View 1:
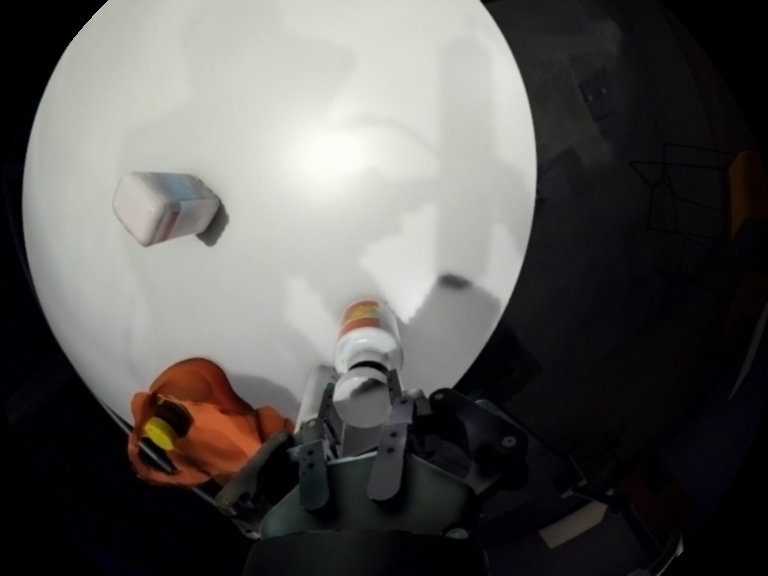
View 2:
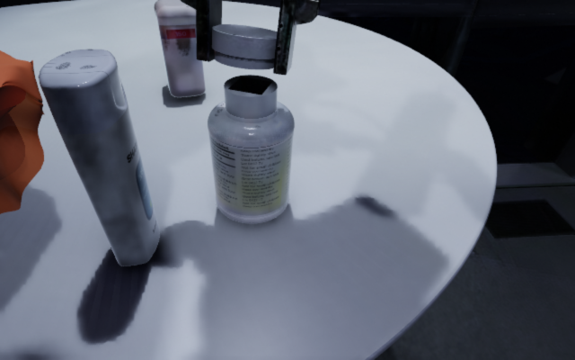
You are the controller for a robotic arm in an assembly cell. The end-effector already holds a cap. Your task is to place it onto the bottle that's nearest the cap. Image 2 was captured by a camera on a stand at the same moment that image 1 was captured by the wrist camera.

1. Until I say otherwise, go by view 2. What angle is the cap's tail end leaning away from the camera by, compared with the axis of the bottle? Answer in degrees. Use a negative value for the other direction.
+7
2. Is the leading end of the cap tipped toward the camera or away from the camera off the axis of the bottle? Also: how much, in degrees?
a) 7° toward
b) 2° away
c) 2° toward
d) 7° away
a
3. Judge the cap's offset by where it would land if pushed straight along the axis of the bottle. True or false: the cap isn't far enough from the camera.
False
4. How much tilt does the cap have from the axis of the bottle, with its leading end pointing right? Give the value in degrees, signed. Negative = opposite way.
-5
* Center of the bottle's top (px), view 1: [368, 378]
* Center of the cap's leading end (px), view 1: [364, 390]
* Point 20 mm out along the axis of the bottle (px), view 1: [368, 397]
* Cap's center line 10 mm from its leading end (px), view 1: [364, 398]
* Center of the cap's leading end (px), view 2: [246, 61]
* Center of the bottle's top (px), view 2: [250, 85]
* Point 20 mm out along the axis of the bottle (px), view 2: [250, 51]
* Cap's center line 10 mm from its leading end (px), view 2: [247, 43]
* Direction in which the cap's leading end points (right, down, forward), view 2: [-0.13, 0.85, 0.52]
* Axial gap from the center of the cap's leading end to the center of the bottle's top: 13.8 mm
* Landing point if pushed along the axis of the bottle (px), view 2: [247, 83]
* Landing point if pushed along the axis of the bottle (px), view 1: [364, 378]
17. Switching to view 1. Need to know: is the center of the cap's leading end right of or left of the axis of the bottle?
Left
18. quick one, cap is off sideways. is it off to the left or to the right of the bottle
to the left
